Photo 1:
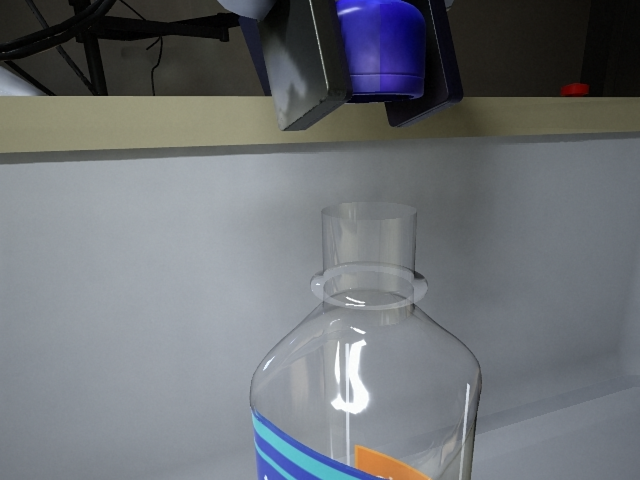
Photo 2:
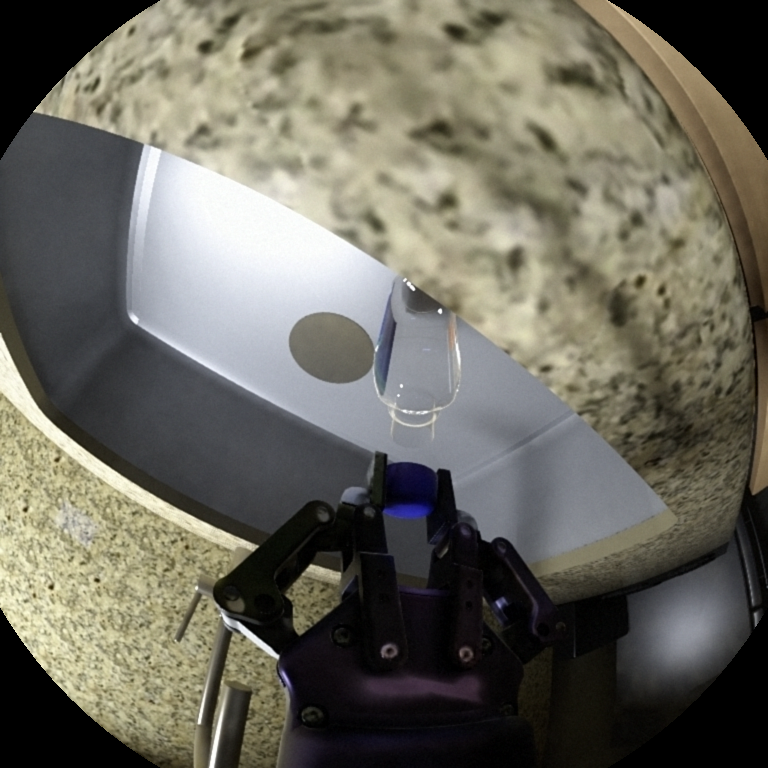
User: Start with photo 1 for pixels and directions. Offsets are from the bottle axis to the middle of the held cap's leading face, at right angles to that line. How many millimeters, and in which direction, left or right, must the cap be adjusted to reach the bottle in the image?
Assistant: 2.1 mm, right

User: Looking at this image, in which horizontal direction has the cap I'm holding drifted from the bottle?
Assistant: To the left.

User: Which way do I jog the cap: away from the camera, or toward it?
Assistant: toward

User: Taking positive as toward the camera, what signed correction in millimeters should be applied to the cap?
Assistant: +1.3 mm

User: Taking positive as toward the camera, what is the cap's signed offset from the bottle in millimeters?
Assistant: -1.3 mm
